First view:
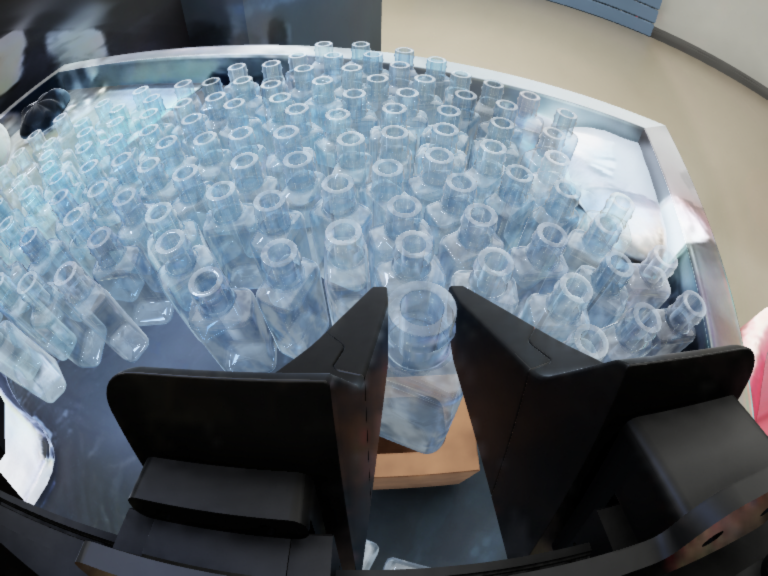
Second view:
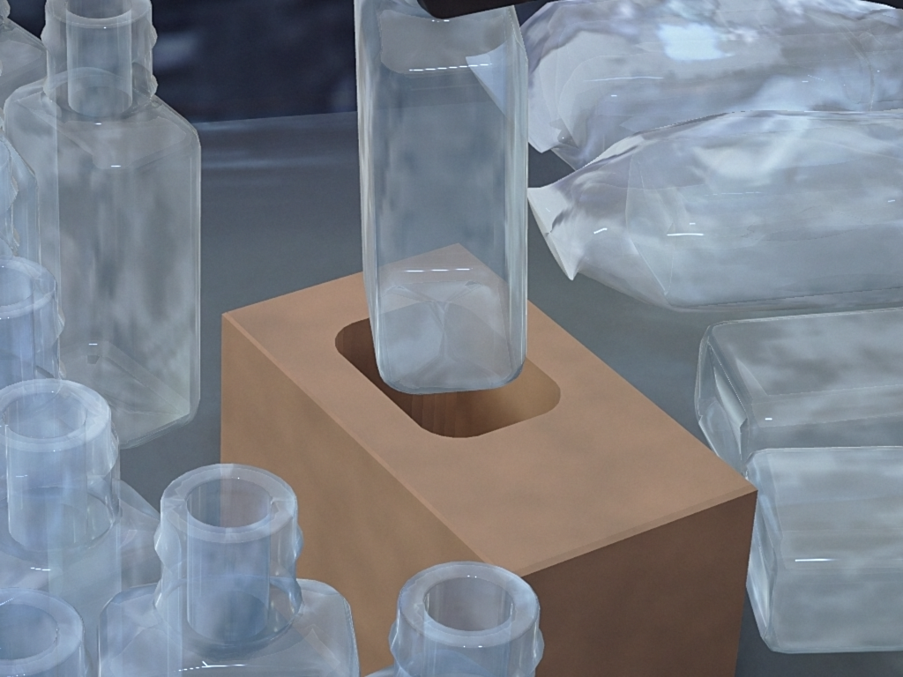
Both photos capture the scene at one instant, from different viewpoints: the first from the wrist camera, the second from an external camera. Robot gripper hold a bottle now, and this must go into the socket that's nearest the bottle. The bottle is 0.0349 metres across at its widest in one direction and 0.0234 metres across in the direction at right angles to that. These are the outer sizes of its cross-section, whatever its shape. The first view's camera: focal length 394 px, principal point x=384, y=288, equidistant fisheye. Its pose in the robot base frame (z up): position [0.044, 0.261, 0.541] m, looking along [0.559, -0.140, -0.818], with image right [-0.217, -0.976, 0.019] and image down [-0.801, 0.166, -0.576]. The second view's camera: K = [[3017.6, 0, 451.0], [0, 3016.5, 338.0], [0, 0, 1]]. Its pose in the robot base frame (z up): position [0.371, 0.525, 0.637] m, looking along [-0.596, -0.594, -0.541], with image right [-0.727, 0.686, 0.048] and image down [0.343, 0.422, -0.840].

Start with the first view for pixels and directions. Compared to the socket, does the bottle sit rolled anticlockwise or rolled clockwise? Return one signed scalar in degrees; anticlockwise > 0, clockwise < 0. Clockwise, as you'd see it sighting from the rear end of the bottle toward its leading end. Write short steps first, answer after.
Across its leading end, its midline runs from x=370, y=406 to x=444, y=435
Matched to the socket, that would run from x=367, y=423 to x=446, y=418
So it's rolled about 27° clockwise
Answer: -27
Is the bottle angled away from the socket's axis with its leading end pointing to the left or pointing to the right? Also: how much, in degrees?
right, 2°
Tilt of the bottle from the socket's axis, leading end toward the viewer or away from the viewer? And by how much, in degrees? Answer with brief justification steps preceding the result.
If it were straight, the bottle would be seen about 16° from end-on
It's seen about 21° from end-on
Its rear end leans 21 - 16 = 5° away from the viewer, so its leading end points toward the viewer
Answer: toward, 5°
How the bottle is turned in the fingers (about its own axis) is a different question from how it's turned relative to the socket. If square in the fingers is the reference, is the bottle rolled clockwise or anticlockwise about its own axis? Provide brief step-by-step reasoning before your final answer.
Across its leading end, its midline runs from x=370, y=406 to x=444, y=435
Square in the fingers, that would run from x=367, y=422 to x=446, y=419
So it's rolled about 25° clockwise
Answer: clockwise
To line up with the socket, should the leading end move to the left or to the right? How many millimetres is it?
left, 1.6 mm
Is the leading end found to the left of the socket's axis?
no
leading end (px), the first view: x=407, y=421
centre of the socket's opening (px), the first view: x=402, y=424
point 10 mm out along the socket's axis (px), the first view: x=404, y=418
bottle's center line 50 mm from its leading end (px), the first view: x=414, y=366
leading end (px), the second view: x=443, y=334
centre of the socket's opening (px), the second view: x=446, y=367
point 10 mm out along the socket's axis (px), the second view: x=449, y=314
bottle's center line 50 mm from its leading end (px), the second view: x=440, y=64
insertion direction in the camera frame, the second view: [-0.05, 0.84, 0.54]
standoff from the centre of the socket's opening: 5.2 mm
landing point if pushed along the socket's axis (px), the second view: x=442, y=362
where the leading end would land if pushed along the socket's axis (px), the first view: x=406, y=424
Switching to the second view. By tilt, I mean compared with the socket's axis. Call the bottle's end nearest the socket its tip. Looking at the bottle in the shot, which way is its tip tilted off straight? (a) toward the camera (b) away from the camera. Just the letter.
b
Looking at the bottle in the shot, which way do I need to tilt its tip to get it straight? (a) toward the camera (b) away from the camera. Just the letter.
a
